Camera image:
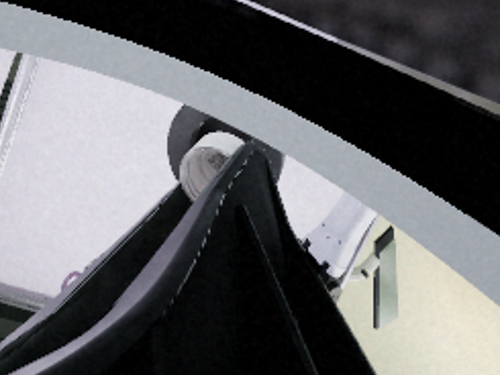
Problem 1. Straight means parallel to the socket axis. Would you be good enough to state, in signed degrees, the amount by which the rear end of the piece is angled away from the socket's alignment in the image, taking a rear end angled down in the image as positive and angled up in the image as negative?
+11.9°

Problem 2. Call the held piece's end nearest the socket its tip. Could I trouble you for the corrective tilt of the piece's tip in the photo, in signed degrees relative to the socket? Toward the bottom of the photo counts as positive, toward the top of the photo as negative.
+11.9°

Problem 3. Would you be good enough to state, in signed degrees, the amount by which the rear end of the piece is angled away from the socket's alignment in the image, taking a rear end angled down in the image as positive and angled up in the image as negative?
+11.9°

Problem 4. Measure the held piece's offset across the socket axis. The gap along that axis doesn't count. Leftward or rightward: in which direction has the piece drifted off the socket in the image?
Rightward

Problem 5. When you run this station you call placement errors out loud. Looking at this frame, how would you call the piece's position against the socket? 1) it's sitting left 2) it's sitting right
2

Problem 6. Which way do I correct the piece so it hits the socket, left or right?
left
